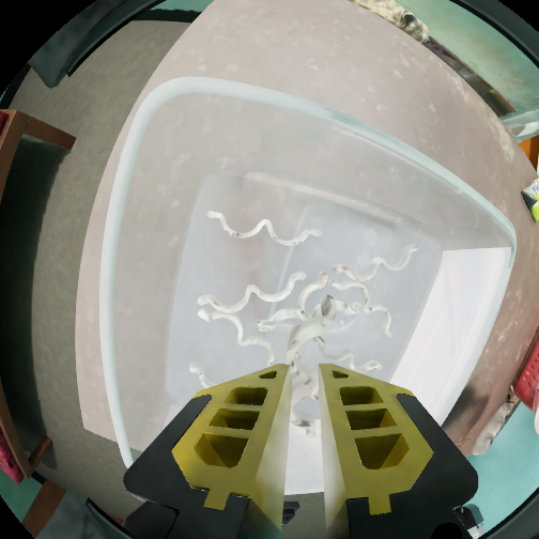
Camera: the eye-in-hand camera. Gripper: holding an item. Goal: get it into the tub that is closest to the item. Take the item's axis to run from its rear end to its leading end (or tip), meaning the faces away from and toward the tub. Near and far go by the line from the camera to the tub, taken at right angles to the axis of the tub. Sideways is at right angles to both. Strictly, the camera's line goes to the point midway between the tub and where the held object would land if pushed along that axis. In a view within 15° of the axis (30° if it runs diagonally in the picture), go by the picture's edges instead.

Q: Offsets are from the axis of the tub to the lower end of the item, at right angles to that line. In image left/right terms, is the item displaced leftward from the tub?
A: Yes
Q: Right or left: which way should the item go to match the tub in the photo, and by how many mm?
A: Right, 16 mm
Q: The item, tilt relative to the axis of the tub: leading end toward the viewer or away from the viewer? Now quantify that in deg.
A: 3° toward
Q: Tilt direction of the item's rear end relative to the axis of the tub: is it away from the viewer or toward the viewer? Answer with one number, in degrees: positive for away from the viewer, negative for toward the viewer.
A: +3
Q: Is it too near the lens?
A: Yes
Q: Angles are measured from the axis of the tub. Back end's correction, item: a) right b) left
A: a
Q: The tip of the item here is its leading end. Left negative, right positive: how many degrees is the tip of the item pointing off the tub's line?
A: 15°
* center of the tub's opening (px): (343, 376)
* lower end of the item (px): (304, 375)
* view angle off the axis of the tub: 43°
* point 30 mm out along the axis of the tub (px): (369, 416)
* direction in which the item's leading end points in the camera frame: [0.01, -0.45, 0.89]
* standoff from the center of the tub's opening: 9 mm
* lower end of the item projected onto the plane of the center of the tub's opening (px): (299, 364)
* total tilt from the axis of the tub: 16°
